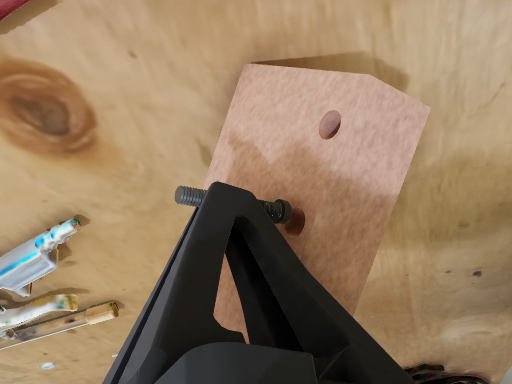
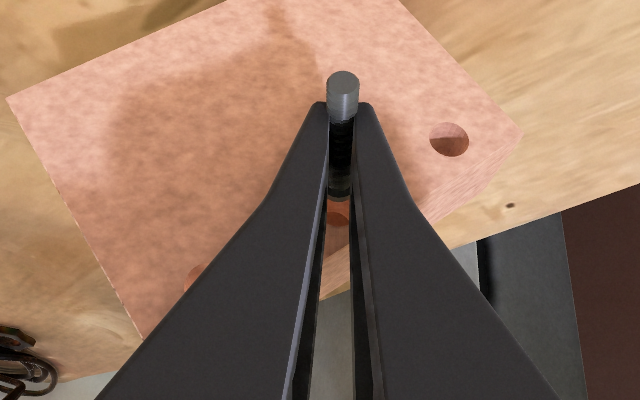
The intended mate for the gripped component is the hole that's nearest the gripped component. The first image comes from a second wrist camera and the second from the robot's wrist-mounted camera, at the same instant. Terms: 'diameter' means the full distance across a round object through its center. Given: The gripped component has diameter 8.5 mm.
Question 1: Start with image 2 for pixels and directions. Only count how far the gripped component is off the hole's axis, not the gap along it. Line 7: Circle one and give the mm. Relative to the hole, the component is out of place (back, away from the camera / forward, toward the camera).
Back, away from the camera, 3.5 mm
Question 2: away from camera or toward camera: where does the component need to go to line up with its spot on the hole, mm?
toward camera, 3.5 mm
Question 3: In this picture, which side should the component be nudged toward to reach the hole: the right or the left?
It should be nudged toward the right.
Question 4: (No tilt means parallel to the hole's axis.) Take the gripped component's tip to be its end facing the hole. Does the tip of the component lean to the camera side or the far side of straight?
It leans to the far side, by 2°.
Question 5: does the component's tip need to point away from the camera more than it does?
no
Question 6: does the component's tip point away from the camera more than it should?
yes
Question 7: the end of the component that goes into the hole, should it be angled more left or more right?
left
